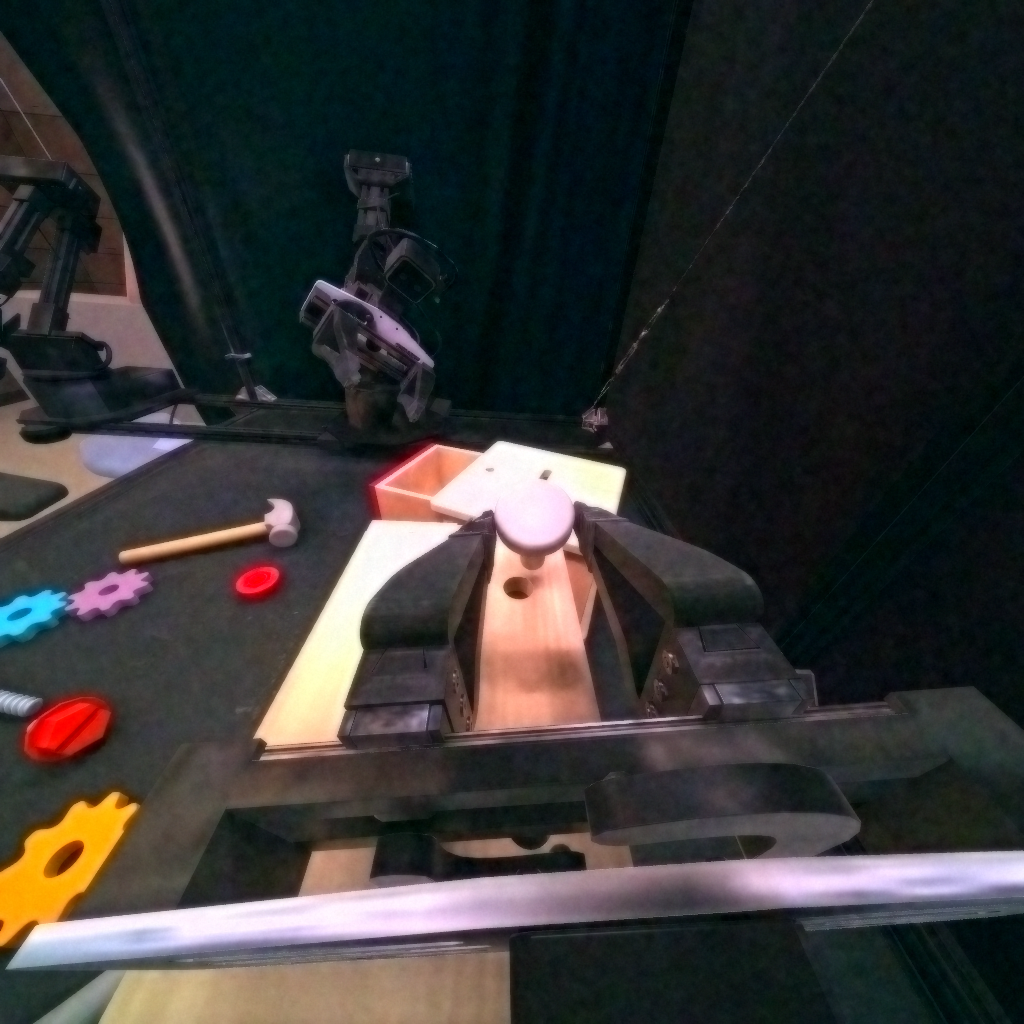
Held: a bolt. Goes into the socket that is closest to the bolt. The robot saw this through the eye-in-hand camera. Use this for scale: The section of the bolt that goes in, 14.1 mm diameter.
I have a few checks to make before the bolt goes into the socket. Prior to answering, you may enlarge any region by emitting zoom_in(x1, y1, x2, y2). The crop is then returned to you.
zoom_in(440, 430, 630, 620)
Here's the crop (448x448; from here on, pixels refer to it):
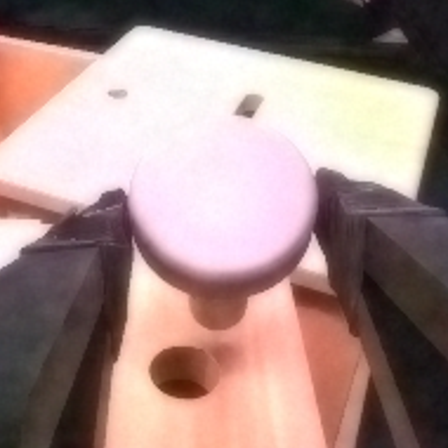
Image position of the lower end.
(217, 303)
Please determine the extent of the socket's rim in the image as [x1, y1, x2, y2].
[149, 345, 219, 399]
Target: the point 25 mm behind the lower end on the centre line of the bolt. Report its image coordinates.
(219, 260)
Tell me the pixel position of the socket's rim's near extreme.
(180, 398)
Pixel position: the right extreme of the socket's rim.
(220, 376)
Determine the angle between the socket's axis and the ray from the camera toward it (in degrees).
42.9
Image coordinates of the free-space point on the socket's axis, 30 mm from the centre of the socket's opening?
(195, 272)
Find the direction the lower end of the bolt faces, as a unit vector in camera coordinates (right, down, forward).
[0.04, 0.48, 0.88]
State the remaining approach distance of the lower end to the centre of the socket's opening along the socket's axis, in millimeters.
10.7 mm
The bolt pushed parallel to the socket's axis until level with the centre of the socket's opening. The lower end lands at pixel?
(213, 336)
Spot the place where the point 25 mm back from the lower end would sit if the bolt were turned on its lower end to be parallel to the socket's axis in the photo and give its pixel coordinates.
(229, 218)
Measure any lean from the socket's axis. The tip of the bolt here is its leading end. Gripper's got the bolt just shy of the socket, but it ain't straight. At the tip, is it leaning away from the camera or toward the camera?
Away
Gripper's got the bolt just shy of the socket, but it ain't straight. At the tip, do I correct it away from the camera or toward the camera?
Toward
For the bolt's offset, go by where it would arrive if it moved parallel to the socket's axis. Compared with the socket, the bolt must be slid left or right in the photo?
Left
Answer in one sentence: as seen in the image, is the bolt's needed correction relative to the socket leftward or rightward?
Its needed correction is leftward.
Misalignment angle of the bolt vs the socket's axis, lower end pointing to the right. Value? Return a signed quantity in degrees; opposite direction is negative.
+2.4
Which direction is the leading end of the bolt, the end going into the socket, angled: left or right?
right
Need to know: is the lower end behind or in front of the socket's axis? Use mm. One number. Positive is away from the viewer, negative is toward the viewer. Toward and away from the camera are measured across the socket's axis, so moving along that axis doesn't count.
+12.7
